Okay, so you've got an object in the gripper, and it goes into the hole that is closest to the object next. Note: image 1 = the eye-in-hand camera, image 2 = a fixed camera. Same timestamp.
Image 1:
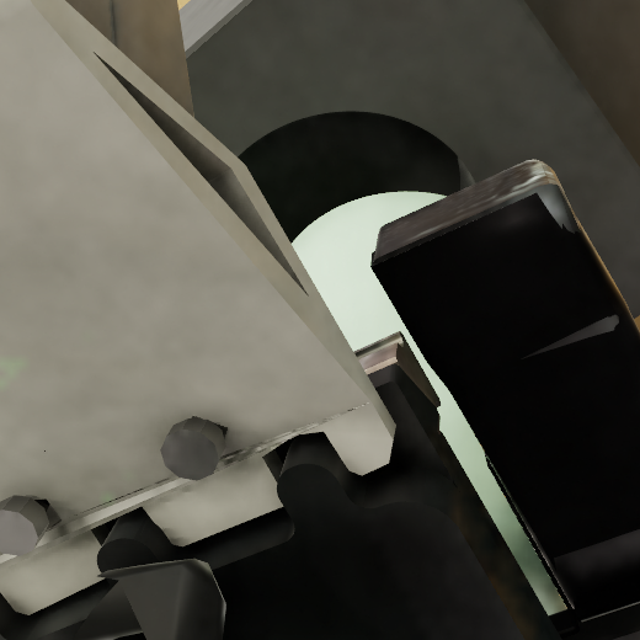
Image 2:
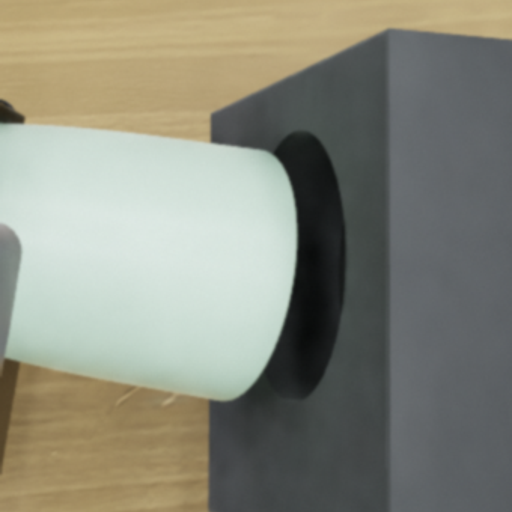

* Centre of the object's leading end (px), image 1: [405, 311]
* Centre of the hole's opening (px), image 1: [345, 246]
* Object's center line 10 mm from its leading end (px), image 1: [407, 332]
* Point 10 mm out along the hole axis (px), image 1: [349, 264]
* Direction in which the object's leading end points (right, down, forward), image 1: [0.02, -0.51, 0.86]
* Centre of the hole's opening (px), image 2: [294, 265]
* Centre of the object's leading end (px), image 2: [240, 274]
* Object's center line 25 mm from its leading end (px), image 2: [164, 262]
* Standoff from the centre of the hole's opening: 0.82 cm
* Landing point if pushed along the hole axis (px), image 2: [266, 275]
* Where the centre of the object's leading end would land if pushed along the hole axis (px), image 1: [400, 296]
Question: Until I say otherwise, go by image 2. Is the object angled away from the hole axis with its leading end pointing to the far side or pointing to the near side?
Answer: Far side
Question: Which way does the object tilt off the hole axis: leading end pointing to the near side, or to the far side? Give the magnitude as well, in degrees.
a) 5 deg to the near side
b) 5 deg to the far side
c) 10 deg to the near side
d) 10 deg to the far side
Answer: b
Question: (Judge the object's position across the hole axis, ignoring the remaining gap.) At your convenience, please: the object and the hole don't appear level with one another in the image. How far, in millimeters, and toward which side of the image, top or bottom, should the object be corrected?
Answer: Toward the top, 3.1 mm
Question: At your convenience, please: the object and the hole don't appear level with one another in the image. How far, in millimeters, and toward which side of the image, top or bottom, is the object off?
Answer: Toward the bottom, 3.1 mm
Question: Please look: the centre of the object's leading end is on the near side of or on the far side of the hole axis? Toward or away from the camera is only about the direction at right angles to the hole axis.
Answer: Far side
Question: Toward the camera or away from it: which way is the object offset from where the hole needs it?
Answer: Away
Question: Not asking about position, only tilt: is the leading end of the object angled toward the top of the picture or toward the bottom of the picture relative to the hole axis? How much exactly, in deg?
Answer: 7 deg down
